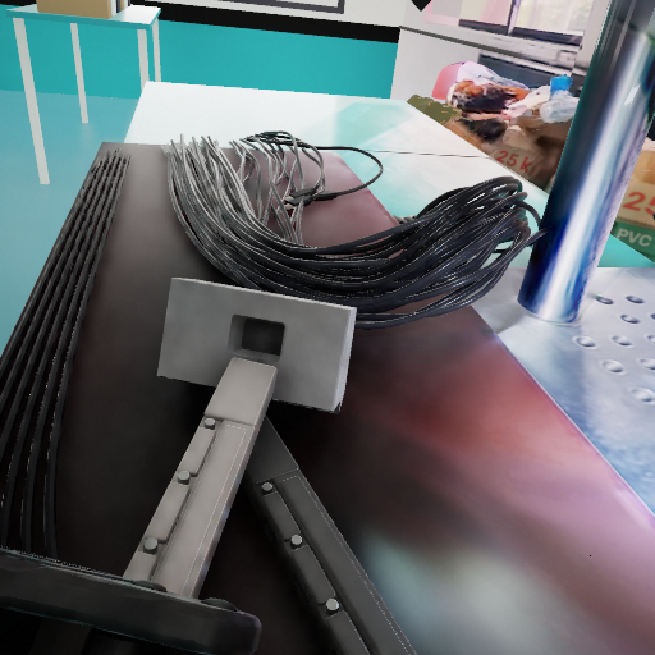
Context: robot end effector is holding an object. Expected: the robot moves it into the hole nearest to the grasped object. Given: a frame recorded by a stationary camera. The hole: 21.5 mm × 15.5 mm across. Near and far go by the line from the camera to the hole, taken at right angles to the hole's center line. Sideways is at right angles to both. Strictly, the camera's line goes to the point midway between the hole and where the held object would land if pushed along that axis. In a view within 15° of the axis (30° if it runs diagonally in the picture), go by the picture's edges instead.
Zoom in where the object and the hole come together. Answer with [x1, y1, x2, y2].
[120, 240, 420, 540]
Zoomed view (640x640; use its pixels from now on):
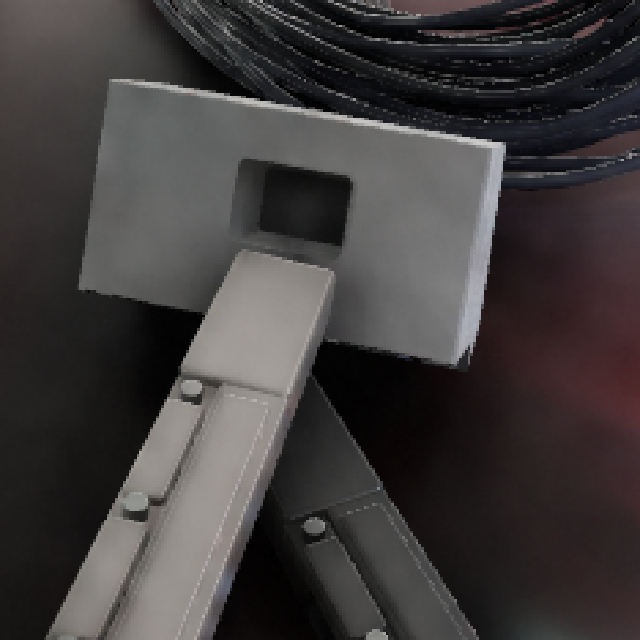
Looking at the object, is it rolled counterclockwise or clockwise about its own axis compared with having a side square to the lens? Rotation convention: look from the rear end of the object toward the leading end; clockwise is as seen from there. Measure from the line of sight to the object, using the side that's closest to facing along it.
counterclockwise
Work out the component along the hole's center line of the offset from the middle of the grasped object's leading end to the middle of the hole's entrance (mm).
3.3 mm
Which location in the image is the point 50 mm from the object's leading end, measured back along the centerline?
(195, 491)
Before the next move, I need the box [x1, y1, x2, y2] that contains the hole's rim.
[226, 156, 353, 261]
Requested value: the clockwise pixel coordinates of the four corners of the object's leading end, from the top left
(239, 245), (338, 269), (330, 320), (234, 296)
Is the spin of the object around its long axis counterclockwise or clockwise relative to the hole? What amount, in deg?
clockwise, 5°
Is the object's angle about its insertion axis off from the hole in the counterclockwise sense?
No.
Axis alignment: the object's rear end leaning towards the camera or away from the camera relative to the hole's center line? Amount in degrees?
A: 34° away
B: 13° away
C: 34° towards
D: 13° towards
B
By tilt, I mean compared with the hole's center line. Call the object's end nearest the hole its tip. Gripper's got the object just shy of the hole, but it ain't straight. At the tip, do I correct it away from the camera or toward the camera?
Away
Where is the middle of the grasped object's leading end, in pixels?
(285, 283)
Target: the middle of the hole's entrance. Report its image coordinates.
(289, 209)
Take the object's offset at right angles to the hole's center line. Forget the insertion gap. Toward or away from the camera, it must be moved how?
Toward the camera
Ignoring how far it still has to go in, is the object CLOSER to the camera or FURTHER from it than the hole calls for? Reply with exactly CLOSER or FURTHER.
FURTHER
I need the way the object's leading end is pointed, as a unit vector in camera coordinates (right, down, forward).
[0.15, -0.53, 0.83]
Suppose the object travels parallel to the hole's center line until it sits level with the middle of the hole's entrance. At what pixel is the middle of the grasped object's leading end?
(290, 280)
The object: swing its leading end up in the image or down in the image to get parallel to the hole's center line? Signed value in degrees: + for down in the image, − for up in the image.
26
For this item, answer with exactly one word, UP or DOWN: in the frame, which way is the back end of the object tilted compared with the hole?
DOWN
